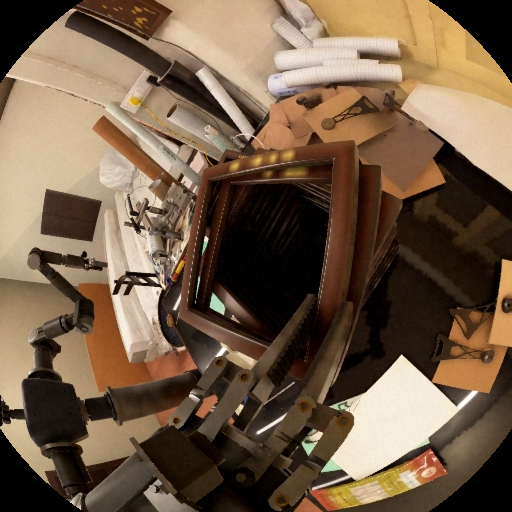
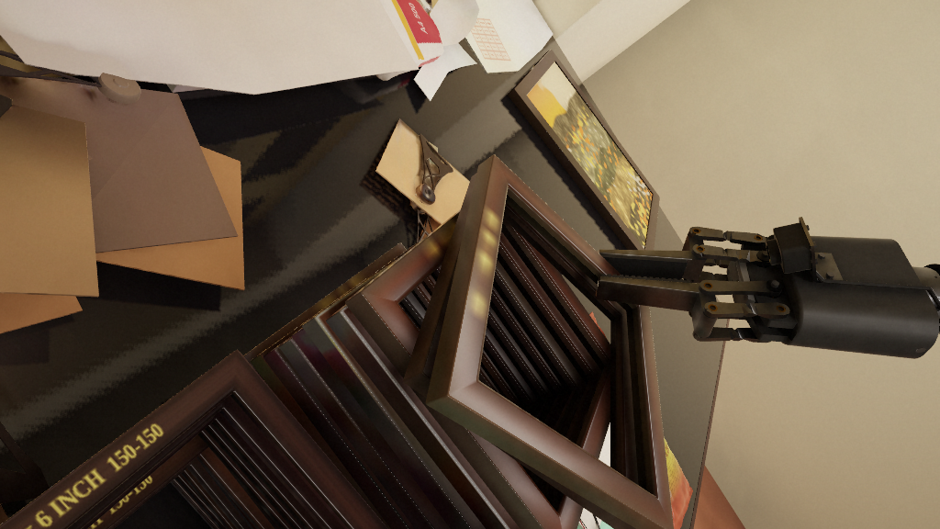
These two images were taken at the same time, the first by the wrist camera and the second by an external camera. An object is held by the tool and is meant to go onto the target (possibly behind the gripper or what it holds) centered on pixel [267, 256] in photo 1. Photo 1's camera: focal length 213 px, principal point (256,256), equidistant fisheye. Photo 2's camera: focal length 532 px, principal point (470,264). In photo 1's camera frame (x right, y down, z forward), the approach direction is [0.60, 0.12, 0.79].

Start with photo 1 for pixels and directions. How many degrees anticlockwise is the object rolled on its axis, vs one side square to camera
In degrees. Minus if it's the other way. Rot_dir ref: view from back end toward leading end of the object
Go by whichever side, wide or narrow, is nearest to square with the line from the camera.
5
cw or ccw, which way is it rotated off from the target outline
ccw
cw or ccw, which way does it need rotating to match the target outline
cw
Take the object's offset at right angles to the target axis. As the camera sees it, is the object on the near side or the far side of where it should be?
the far side
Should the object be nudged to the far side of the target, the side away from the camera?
No
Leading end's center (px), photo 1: (255,250)
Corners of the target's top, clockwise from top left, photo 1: (224,171), (381,164), (330,388), (193,314)
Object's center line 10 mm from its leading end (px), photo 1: (248,248)
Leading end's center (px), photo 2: (560,341)
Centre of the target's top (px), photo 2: (557,333)
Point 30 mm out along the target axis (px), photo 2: (596,316)
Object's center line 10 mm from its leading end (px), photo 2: (573,336)
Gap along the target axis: 5 mm
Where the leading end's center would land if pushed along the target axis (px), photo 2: (553,344)
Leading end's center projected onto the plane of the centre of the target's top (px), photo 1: (258,251)
